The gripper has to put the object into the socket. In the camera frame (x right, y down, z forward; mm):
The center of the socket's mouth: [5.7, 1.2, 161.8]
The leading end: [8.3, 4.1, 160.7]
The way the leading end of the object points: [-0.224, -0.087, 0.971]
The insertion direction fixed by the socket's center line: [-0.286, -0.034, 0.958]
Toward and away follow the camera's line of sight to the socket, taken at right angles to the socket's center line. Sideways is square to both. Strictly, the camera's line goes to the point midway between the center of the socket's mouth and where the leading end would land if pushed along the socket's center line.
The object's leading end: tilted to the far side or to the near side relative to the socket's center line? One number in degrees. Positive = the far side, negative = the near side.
3

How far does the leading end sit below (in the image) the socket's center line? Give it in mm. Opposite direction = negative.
2.5

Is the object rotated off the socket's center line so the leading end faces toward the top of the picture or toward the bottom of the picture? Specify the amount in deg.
4 degrees up

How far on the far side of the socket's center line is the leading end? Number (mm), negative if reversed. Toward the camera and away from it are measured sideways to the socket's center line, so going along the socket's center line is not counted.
2.5
